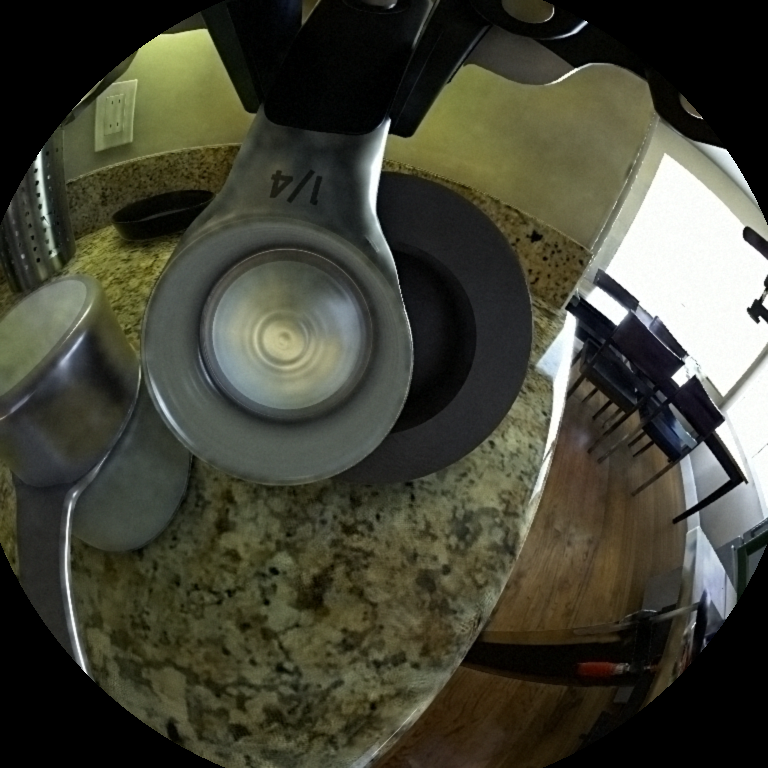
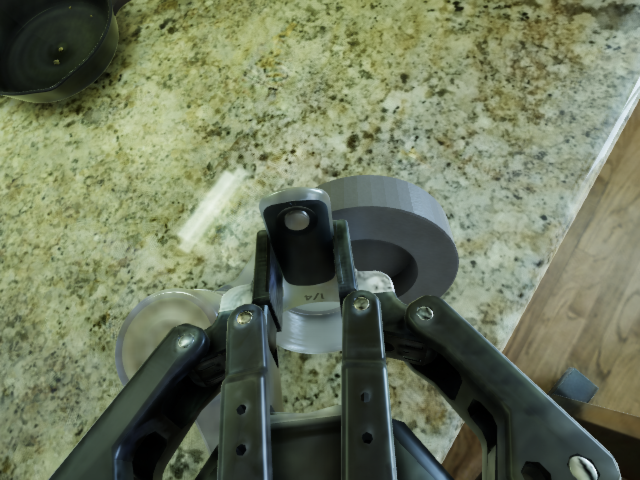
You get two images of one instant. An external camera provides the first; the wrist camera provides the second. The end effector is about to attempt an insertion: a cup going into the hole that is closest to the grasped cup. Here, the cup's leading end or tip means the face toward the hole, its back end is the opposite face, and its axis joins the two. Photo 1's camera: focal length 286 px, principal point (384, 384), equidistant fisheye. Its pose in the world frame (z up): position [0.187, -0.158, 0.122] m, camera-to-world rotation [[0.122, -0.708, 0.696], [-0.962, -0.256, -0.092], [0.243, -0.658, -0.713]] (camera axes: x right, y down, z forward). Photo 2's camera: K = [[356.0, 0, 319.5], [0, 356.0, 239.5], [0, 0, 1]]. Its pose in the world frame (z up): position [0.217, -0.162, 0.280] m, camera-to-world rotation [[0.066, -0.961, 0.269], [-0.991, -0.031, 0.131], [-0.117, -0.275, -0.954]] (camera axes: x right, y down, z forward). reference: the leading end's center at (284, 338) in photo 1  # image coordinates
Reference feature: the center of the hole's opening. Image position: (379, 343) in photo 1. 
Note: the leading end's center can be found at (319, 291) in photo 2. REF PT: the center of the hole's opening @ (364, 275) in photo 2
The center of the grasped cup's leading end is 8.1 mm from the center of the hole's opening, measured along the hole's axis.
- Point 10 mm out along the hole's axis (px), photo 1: (381, 350)
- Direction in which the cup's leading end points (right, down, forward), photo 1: [-0.16, -0.39, 0.91]
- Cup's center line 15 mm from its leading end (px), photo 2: (321, 313)
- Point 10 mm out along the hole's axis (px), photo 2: (365, 289)
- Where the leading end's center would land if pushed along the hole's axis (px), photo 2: (319, 280)
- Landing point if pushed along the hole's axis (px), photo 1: (290, 334)

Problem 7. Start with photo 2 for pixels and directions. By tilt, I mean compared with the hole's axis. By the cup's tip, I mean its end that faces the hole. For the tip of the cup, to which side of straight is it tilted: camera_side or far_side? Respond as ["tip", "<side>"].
["tip", "camera_side"]

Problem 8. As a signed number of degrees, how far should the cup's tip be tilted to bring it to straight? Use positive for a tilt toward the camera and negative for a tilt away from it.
-2°

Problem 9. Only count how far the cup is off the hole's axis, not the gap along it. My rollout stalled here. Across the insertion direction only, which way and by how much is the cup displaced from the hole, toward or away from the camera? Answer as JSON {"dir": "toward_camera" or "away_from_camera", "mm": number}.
{"dir": "away_from_camera", "mm": 4.4}

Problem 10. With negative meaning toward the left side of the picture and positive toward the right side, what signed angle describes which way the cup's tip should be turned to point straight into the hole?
+6°

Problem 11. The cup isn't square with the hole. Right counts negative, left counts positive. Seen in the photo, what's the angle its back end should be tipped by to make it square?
6°

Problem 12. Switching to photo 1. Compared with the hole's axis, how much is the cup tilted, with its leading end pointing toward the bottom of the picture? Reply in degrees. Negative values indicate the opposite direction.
-4

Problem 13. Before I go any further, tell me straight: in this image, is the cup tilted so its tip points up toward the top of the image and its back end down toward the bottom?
Yes

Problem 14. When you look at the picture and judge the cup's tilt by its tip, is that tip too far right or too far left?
The tip is too far left.

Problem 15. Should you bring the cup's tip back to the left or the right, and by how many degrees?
The right, 5°
